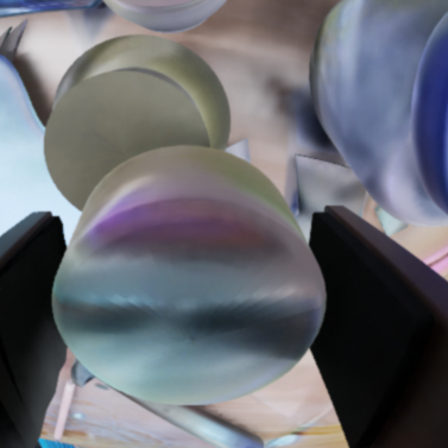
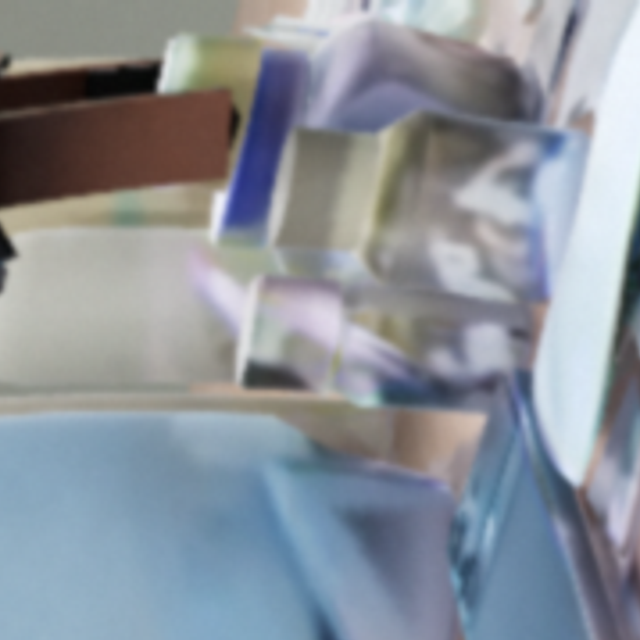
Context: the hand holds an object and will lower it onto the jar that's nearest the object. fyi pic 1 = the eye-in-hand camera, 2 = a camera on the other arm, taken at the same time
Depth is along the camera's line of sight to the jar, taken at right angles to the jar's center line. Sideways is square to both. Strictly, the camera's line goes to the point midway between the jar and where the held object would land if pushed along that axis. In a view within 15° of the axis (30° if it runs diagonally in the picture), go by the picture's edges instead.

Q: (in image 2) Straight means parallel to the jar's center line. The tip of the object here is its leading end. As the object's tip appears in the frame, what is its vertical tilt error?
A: Tip tilted down
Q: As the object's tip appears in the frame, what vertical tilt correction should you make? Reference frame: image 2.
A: Tip tilted up
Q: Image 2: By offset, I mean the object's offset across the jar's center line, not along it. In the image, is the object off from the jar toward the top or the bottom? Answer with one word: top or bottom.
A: top
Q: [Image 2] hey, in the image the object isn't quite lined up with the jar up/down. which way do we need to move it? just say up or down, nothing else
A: down
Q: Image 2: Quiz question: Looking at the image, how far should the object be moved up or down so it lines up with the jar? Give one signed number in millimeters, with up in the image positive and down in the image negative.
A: -21.3 mm
